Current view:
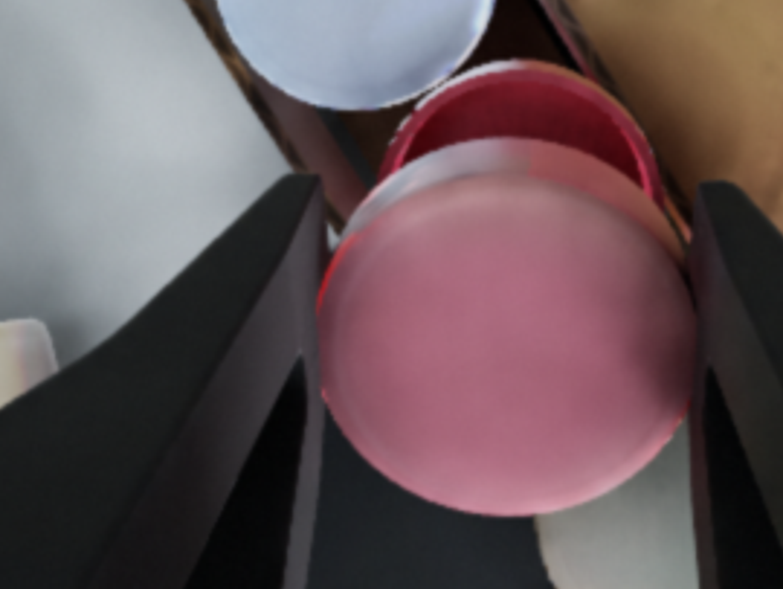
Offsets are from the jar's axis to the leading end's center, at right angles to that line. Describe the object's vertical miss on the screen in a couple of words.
Too far down
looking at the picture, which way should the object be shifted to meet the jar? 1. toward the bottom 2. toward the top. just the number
2
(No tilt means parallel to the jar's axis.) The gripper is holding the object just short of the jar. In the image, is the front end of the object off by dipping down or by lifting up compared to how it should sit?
up
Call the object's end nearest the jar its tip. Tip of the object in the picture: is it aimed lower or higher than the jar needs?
higher
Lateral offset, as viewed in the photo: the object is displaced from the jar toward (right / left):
Left
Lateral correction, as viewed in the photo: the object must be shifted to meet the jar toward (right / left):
Right
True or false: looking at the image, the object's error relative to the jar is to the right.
False
